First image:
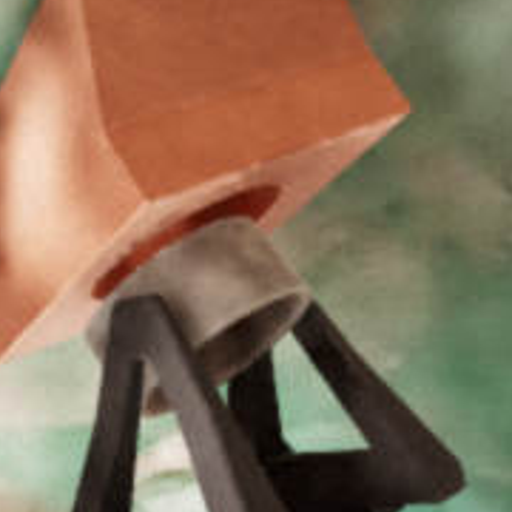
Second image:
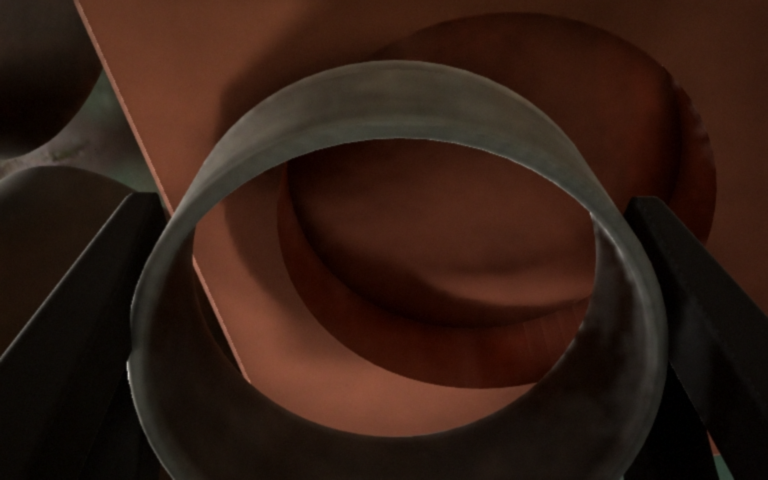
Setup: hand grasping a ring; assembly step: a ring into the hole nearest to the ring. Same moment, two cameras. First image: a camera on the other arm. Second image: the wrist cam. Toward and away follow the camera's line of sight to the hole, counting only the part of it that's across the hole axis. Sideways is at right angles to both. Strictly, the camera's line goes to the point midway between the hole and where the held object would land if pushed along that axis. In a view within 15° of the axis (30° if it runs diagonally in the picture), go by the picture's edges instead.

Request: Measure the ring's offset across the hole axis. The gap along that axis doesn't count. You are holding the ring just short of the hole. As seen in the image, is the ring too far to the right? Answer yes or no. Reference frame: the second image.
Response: No
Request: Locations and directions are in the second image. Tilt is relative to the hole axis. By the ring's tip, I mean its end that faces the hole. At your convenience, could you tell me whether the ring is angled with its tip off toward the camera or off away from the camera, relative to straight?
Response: Away
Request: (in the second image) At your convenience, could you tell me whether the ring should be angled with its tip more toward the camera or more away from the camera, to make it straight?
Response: Toward
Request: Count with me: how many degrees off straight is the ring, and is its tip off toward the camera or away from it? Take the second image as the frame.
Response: 8 degrees, away from the camera.
